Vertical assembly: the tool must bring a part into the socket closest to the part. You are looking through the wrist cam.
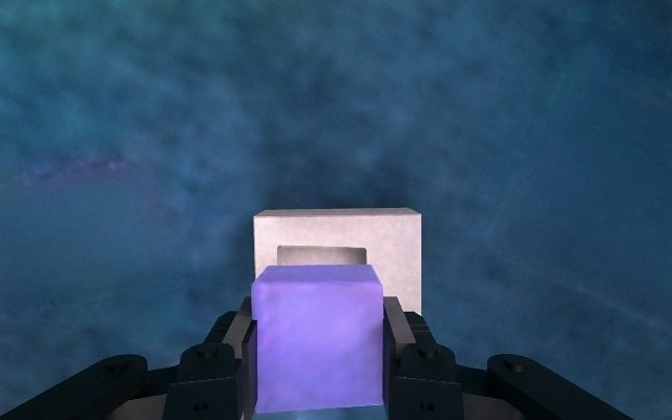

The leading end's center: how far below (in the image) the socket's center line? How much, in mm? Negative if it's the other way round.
-5.6

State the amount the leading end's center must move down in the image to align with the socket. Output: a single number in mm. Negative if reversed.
5.6

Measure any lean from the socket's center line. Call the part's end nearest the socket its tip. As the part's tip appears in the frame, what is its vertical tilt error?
Tip tilted down

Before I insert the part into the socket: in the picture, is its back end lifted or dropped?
Lifted

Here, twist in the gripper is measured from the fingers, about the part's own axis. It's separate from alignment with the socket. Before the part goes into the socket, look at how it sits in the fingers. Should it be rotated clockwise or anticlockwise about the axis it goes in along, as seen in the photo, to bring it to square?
It should be rotated clockwise.

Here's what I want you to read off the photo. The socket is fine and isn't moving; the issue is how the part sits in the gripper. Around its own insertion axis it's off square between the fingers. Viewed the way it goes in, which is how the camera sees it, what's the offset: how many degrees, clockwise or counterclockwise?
3 degrees counterclockwise

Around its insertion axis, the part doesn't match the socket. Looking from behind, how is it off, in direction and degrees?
Counter-clockwise by 2°

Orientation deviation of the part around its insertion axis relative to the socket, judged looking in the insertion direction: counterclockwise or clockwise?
counterclockwise

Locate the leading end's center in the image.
(321, 313)

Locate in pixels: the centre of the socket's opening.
(322, 288)

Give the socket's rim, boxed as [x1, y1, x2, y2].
[275, 244, 368, 332]

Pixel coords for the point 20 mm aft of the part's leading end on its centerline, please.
(320, 330)

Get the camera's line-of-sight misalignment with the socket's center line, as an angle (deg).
14

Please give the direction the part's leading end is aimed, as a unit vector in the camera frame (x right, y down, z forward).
[-0.01, -0.05, 1.00]

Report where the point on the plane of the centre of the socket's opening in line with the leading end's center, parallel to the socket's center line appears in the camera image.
(324, 277)

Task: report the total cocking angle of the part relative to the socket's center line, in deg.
2
